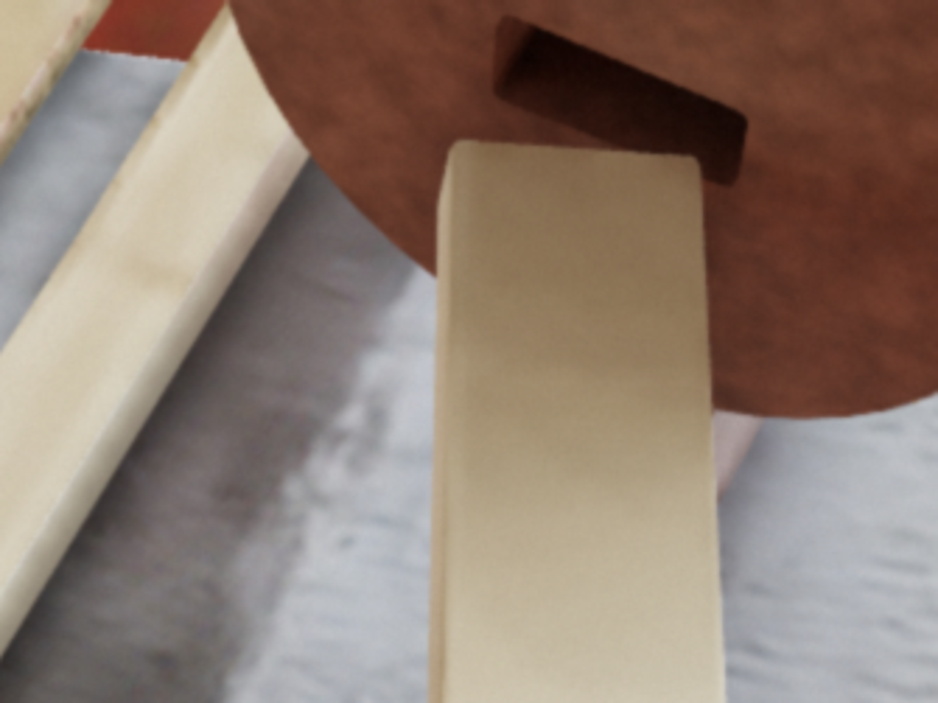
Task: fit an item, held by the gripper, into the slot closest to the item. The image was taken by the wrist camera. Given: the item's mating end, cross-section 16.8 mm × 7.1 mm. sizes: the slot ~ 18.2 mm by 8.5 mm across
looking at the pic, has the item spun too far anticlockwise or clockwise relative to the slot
clockwise
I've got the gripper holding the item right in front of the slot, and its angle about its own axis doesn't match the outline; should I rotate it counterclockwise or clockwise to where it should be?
Rotate it 6° counterclockwise.
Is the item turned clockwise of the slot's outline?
Yes.
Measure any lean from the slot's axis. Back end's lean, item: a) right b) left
a
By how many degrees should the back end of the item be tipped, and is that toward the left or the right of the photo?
24°, toward the left.
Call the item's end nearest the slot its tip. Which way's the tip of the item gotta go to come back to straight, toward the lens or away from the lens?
Toward
